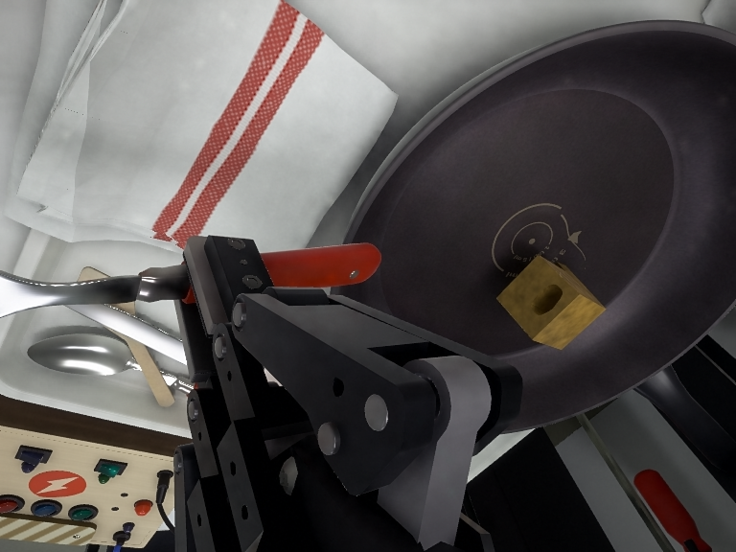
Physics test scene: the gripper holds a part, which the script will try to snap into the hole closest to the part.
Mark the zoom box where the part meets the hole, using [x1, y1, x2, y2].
[260, 120, 650, 510]
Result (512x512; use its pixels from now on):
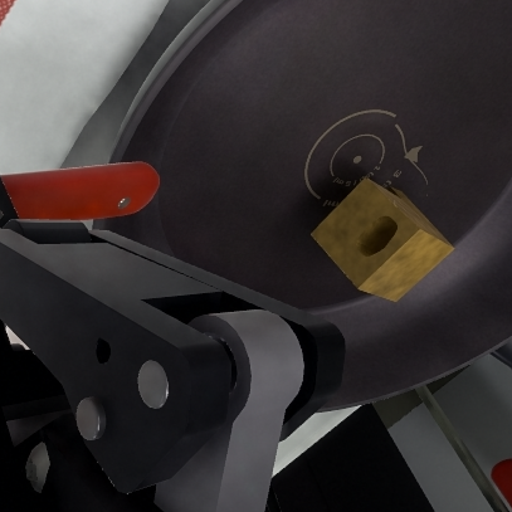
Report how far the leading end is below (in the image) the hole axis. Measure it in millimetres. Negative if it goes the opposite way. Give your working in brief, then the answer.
Leading end at [152, 186], hole at [376, 236]
Gap along the axis ≈ 151.6 mm
Pushed straight in, it lands at [359, 267]
Its miss has a component of 35.2 px down in the image
Scale that way ≈ 1.99 px/mm
Offset = 35.2 / 1.99 = 17.7 mm
Answer: 17.7
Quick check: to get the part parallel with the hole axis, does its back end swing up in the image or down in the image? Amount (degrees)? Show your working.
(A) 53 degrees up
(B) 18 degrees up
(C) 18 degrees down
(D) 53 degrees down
Leading end at [152, 186]
30 mm back along its center line: [85, 194]
If it were straight, that would be at [84, 160]
The difference has a component of 30.1 px down in the image
At about 3.28 px/mm, that's 30.1 / 3.28 = 9.2 mm
Its back end leans asin(9.2 / 30) = 18° that way, so its leading end points up in the image
Answer: B
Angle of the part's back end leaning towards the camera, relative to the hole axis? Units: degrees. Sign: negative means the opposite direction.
10
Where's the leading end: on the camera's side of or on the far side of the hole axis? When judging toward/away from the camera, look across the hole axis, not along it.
far side
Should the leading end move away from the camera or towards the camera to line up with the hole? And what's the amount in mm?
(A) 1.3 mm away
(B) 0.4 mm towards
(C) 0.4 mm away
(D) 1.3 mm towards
D
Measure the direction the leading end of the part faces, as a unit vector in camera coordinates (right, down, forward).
[0.69, -0.10, 0.72]
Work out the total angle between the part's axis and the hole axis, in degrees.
20 degrees
